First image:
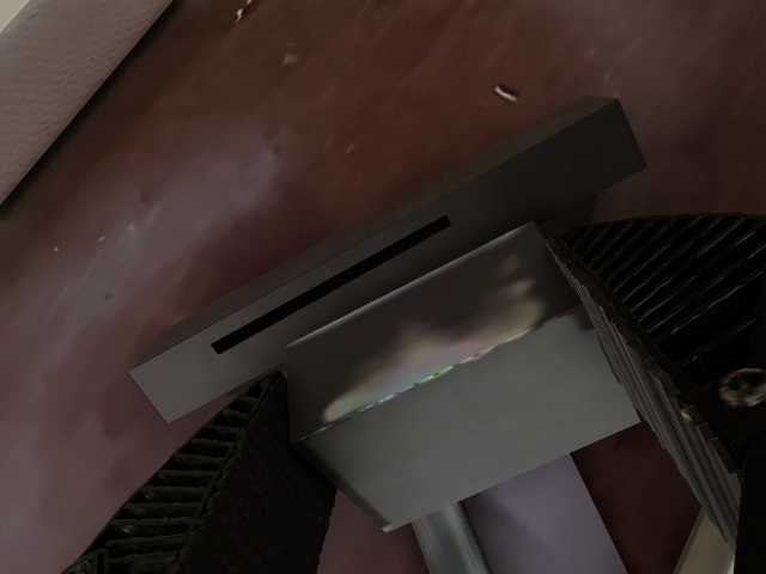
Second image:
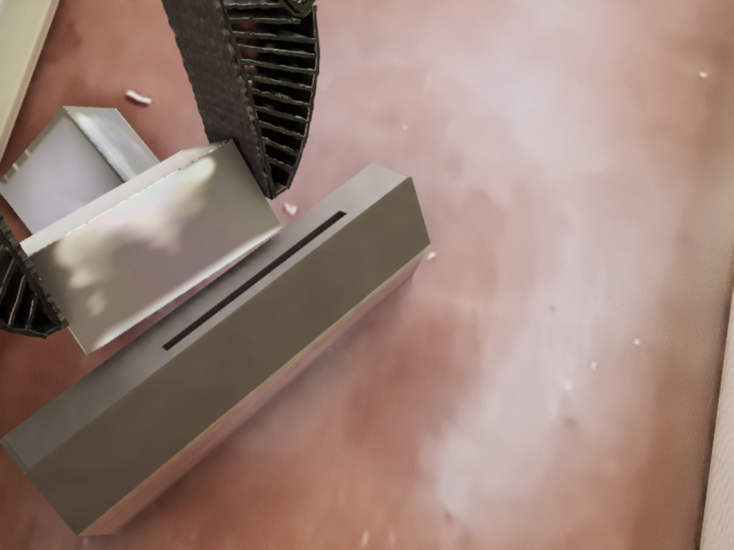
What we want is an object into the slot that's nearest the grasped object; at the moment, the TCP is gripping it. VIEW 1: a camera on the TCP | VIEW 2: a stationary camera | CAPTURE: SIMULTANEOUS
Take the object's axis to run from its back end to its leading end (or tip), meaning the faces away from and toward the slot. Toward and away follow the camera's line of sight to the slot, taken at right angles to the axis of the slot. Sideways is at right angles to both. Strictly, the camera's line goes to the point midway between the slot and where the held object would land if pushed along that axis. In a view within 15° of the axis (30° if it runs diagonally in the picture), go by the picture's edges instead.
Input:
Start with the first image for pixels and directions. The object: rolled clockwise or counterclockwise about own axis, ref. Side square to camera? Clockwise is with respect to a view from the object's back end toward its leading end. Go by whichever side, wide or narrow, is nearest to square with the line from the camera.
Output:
Counterclockwise
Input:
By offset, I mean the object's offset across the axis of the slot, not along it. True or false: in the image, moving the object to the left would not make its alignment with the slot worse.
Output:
True
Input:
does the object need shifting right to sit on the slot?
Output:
no
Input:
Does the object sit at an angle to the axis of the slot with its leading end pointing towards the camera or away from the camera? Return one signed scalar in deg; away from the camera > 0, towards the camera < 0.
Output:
-19
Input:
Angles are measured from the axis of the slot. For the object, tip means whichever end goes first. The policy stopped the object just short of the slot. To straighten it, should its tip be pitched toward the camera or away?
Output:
Its tip should be pitched away from the camera.
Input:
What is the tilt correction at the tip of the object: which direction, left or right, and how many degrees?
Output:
Right, 8°
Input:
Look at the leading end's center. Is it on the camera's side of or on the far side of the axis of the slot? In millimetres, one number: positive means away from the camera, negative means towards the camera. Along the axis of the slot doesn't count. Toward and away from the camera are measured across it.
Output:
-2.3
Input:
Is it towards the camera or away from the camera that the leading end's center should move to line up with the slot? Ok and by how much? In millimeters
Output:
Away, 2.3 mm
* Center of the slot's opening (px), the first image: [328, 287]
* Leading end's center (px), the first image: [405, 288]
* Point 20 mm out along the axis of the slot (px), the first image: [319, 321]
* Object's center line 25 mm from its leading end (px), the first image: [427, 376]
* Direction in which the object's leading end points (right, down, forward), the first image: [-0.13, -0.61, 0.78]
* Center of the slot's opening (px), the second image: [258, 276]
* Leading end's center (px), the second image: [190, 288]
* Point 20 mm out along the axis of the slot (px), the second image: [228, 212]
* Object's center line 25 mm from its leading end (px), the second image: [136, 198]
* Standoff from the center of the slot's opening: 4.4 mm
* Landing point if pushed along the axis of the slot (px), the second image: [197, 301]
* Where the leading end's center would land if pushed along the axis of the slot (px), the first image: [404, 281]
